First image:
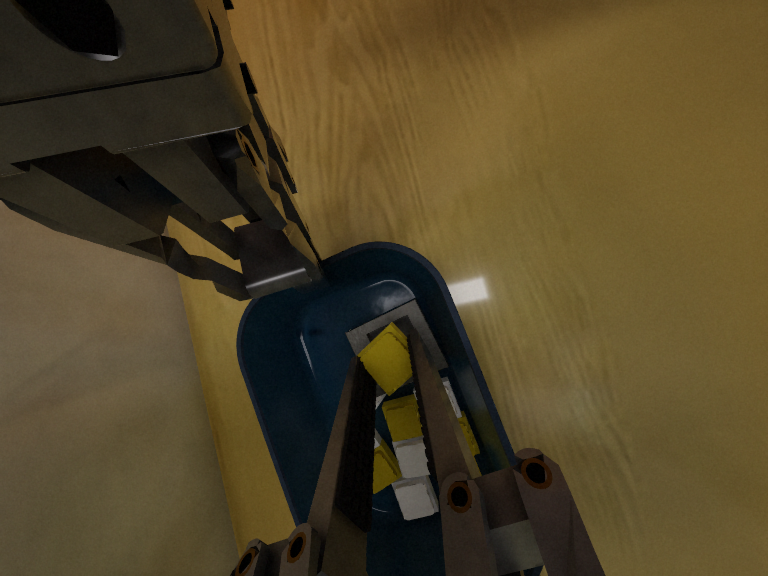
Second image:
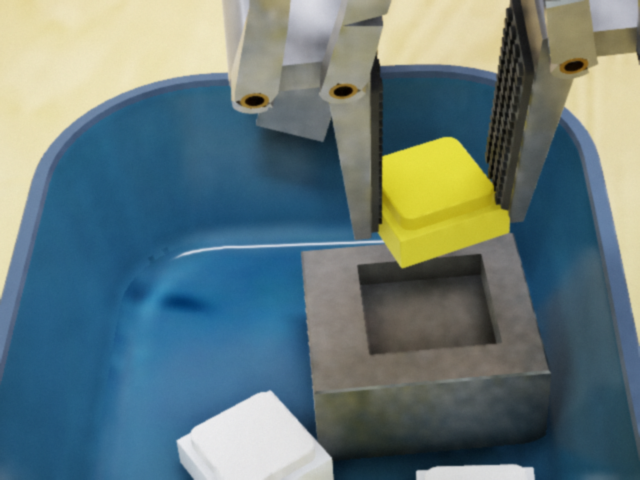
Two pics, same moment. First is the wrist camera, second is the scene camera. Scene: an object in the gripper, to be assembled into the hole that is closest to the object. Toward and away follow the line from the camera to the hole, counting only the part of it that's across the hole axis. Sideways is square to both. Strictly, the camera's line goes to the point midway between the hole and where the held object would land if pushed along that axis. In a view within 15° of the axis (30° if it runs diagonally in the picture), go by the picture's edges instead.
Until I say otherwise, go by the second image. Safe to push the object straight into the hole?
Not yet. Twist the object 18° clockwise, as seen from its rear end. Then push it straight in.

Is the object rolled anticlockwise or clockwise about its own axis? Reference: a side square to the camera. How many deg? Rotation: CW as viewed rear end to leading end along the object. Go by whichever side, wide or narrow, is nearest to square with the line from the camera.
24° anticlockwise

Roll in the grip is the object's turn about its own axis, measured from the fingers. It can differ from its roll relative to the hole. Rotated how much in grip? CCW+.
+17°

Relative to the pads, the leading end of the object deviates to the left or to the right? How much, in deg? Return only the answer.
0°

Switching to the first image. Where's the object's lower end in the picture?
(391, 355)

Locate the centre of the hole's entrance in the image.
(396, 345)

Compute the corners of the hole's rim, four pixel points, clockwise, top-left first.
(366, 334), (407, 314), (428, 357), (386, 376)

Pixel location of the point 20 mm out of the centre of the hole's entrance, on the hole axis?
(393, 353)

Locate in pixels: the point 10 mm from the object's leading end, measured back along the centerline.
(389, 360)

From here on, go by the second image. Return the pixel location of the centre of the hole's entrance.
(427, 302)

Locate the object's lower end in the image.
(430, 215)

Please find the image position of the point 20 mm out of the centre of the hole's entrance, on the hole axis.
(427, 250)

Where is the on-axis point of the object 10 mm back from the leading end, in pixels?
(430, 187)

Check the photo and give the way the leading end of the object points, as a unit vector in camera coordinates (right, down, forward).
[0.07, 0.74, 0.67]

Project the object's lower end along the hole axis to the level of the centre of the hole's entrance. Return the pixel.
(430, 299)

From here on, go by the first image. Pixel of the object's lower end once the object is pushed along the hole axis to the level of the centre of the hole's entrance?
(397, 343)
